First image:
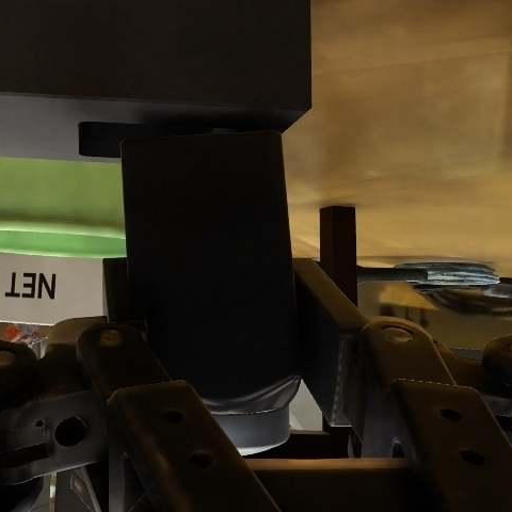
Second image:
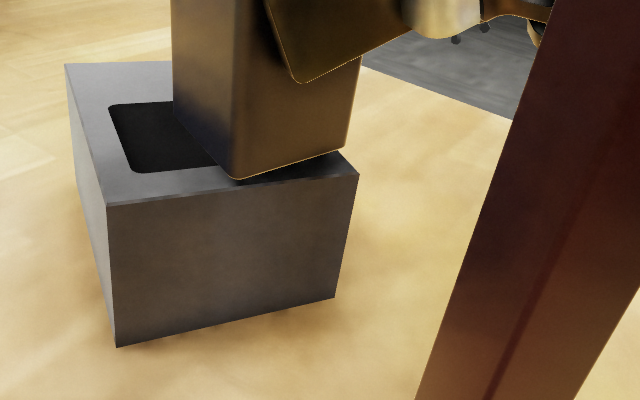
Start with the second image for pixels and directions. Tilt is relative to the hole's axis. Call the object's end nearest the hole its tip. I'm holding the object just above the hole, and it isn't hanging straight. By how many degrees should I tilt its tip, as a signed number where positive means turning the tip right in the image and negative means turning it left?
-1.7°

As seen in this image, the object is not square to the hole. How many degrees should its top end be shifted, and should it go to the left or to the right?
1.7 degrees, to the right

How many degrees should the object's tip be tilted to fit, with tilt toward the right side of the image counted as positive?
-1.7°

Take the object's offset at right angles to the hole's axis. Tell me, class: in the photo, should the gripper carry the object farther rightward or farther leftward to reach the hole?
It should carry it farther leftward.

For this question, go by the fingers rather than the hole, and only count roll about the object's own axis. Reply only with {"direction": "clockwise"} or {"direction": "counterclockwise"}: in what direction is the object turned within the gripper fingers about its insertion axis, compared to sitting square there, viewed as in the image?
{"direction": "counterclockwise"}

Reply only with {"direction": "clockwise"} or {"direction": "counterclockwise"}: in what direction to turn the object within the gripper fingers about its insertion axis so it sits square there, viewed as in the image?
{"direction": "clockwise"}

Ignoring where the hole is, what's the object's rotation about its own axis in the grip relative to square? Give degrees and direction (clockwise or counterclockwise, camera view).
11.1° counterclockwise

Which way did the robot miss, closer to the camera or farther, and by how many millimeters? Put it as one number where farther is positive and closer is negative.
-4.7 mm

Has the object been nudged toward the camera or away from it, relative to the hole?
Toward it

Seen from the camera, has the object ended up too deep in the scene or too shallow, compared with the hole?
Too shallow

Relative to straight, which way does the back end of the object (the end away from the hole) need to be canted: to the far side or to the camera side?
Far side

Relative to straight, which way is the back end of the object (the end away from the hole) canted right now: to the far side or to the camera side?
Camera side

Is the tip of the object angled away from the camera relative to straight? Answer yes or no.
yes

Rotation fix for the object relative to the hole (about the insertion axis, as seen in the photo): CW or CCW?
CW

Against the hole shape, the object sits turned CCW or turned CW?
CCW
